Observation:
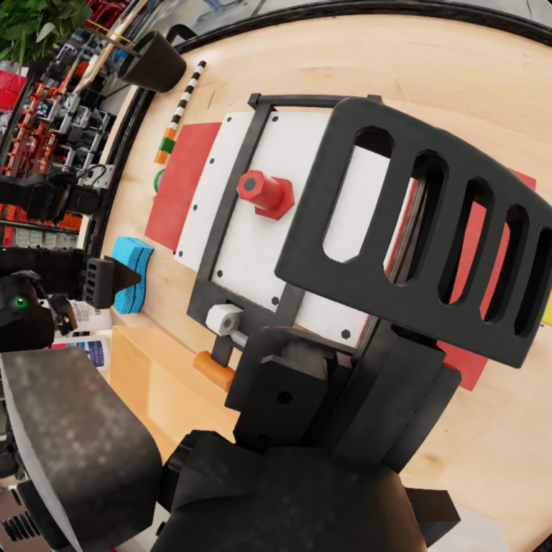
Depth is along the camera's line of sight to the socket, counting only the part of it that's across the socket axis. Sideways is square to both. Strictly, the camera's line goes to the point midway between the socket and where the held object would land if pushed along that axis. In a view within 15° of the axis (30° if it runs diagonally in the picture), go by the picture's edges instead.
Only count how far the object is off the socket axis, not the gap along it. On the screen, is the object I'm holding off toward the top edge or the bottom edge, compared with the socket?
bottom
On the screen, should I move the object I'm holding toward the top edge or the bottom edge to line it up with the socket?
top
